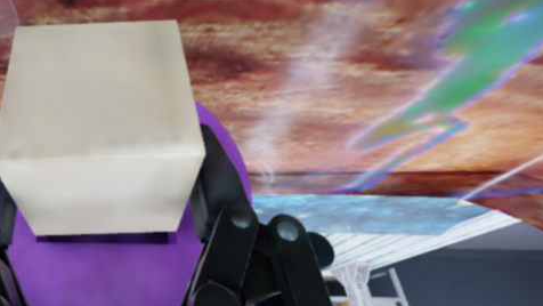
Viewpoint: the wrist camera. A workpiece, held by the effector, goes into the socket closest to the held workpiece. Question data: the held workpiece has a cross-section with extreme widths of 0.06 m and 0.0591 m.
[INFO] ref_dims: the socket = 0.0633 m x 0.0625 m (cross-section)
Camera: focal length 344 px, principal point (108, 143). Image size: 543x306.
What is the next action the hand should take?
Tilt the workpiece's rear end 3° to the near side, pivoting on its leading end. Roll it 3° clockwise, as seen from its rear end. Shift the workpiece 1 mm right. Then guide it straight in.
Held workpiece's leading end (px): (104, 172)
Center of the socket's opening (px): (107, 179)
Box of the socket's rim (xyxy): [35, 126, 177, 244]
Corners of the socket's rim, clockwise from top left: (50, 126), (167, 126), (177, 244), (35, 242)
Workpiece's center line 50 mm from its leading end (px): (98, 101)
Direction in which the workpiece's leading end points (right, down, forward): [0.03, 0.56, 0.83]
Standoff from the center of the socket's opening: 9 mm
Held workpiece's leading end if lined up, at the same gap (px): (106, 171)
